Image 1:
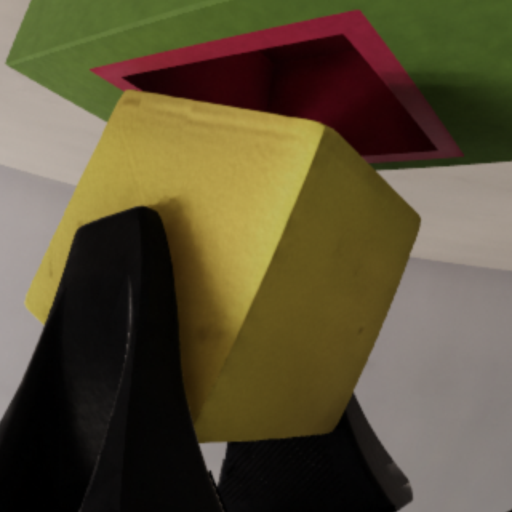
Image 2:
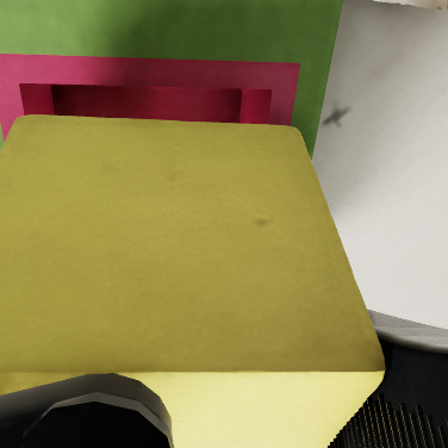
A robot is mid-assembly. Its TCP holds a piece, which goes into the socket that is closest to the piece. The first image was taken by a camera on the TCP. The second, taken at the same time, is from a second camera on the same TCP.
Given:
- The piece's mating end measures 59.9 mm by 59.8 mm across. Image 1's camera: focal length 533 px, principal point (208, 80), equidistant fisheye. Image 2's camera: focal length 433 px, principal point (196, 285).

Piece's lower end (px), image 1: (279, 156)
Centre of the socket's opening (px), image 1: (287, 116)
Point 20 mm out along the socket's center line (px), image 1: (274, 192)
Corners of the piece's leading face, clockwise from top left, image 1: (124, 87), (326, 121), (424, 218), (254, 175)
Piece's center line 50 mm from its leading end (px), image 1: (197, 343)
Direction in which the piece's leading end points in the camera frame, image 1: [0.40, -0.87, 0.28]
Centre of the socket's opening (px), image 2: (151, 203)
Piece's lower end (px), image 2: (160, 225)
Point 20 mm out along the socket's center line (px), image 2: (152, 238)
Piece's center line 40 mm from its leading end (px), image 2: (158, 357)
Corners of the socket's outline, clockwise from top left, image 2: (17, 83), (272, 88), (246, 288), (56, 293)
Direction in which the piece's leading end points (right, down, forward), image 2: [-0.05, -0.76, 0.65]
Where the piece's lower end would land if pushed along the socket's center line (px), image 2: (158, 209)
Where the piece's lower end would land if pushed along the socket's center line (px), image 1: (285, 120)
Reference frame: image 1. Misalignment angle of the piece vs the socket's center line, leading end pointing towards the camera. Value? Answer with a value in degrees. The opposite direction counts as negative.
6
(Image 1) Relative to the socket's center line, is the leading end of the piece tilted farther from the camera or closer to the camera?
Closer
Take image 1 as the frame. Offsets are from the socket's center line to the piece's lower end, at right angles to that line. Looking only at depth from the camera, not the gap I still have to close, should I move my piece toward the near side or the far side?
Toward the near side.
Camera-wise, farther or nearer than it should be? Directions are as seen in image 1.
Farther
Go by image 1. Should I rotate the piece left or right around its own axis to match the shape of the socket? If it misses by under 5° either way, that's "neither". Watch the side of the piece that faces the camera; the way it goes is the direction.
neither
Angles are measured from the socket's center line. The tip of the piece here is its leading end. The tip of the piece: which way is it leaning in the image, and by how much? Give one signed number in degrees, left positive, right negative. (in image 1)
-12°
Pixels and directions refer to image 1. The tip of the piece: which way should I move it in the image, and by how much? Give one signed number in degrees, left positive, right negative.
12°
